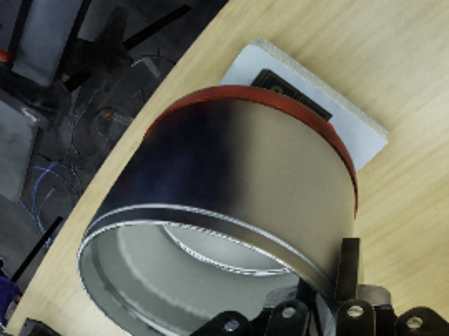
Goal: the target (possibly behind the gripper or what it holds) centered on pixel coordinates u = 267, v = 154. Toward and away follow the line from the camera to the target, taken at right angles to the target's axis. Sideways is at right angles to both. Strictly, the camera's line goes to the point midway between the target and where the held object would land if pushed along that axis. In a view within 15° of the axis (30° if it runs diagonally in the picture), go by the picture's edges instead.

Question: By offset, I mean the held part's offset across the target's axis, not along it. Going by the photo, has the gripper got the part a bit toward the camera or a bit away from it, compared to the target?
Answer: A bit away from the camera, 4.4 mm.

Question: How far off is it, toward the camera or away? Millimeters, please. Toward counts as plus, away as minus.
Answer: -4.4 mm

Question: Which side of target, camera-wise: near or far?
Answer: Far.

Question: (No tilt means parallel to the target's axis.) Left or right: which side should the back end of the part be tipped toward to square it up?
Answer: Left

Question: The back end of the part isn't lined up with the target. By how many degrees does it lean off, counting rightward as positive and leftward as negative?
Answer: +3.1°

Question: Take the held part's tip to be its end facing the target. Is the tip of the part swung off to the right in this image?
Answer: No.

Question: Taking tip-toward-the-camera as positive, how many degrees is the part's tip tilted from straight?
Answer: 5.9 degrees

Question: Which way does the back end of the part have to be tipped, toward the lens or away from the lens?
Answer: Toward the lens

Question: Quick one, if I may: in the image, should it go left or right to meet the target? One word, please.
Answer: right

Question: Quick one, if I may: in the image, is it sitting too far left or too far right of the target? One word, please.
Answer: left
